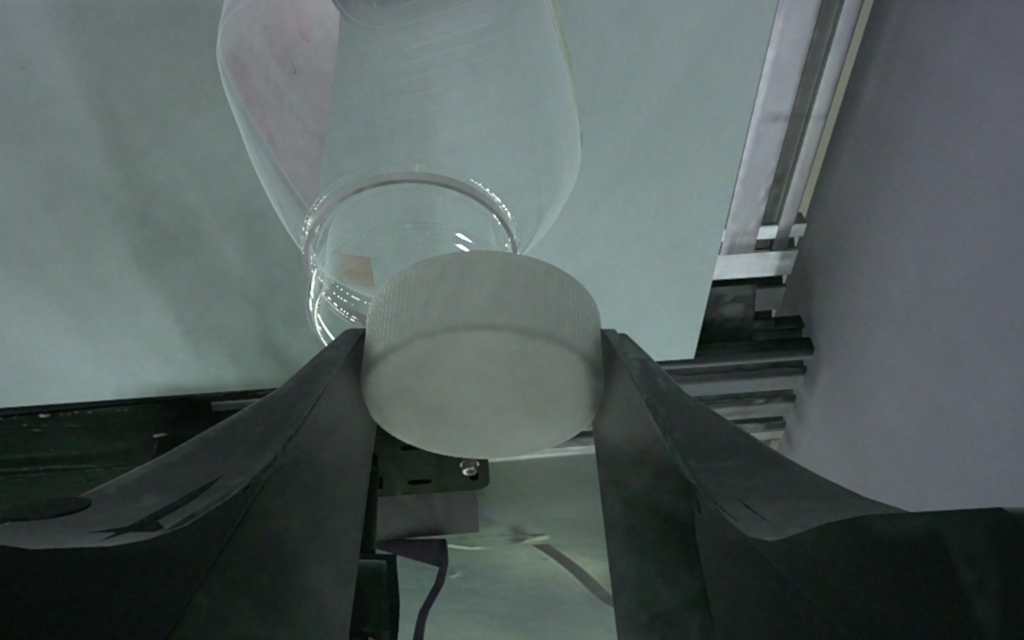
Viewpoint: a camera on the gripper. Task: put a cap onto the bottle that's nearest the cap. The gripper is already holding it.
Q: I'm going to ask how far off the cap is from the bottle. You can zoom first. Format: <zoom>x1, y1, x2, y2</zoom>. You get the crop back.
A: <zoom>180, 30, 690, 540</zoom>
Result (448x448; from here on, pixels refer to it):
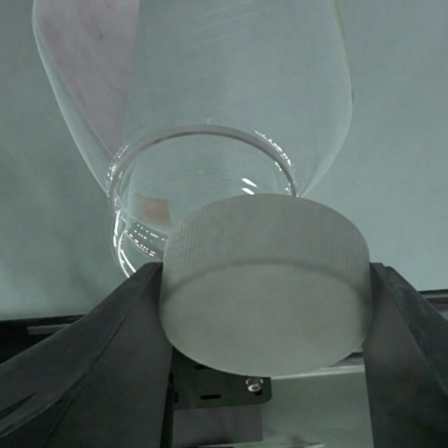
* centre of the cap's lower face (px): [267, 262]
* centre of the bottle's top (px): [204, 255]
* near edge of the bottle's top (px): [198, 189]
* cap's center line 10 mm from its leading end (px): [266, 302]
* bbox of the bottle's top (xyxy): [116, 191, 289, 309]
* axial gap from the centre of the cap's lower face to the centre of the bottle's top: 0.005 m
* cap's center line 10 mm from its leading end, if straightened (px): [270, 299]
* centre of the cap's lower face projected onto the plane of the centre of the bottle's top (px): [265, 246]
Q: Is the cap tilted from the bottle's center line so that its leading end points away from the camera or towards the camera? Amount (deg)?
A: 5 deg towards
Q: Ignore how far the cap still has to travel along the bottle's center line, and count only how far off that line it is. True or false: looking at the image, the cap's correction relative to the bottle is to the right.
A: False
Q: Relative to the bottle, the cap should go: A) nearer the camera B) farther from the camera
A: B
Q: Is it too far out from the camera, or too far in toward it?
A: Too far in toward the camera, 2 mm.
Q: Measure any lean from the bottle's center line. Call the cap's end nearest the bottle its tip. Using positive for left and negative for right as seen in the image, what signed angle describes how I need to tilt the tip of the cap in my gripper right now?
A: 4°
